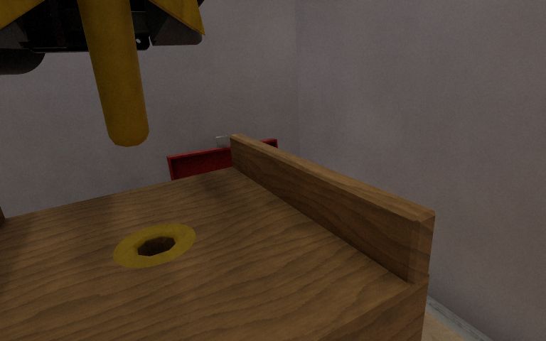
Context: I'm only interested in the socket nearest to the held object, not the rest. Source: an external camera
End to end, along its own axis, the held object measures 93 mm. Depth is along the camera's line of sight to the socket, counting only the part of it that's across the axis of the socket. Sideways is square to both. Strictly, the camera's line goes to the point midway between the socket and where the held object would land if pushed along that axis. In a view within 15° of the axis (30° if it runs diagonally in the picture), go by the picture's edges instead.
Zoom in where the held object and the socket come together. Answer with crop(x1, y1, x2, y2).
crop(0, 20, 320, 340)
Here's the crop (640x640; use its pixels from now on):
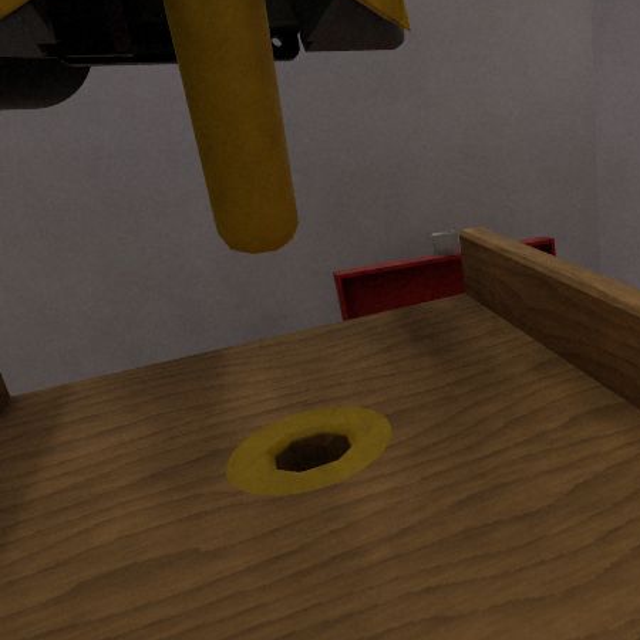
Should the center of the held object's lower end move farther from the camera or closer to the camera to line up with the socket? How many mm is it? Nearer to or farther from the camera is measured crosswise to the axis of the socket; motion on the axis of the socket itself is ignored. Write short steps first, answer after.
Bottom at (260, 241), socket at (312, 445)
Gap along the axis ≈ 31.9 mm
Pushed straight in, it lands at (305, 439)
Its miss has a component of 8.2 px farther from the camera
Scale that way ≈ 3.12 px/mm
Offset = 8.2 / 3.12 = 2.6 mm
Final answer: 2.6 mm closer
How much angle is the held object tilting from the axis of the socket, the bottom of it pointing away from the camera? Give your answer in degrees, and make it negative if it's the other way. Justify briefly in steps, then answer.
If it were straight, the held object would be seen about 79° from end-on
It's seen about 64° from end-on
Its upper end leans 79 - 64 = 15° closer to the camera, so its bottom points farther from the camera
Final answer: 15
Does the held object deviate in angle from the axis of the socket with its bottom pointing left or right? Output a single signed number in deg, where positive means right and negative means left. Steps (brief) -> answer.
Bottom at (260, 241)
20 mm back along its center line: (232, 94)
If it were straight, that would be at (226, 90)
The difference has a component of 5.4 px right
At about 8.83 px/mm, that's 5.4 / 8.83 = 0.6 mm
Its upper end leans asin(0.6 / 20) = 2° that way, so its bottom points left
Final answer: -2
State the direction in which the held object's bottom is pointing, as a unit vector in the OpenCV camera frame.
[-0.08, 0.84, 0.53]
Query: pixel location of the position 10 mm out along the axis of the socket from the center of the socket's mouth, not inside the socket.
(298, 387)
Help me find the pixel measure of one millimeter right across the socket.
7.1
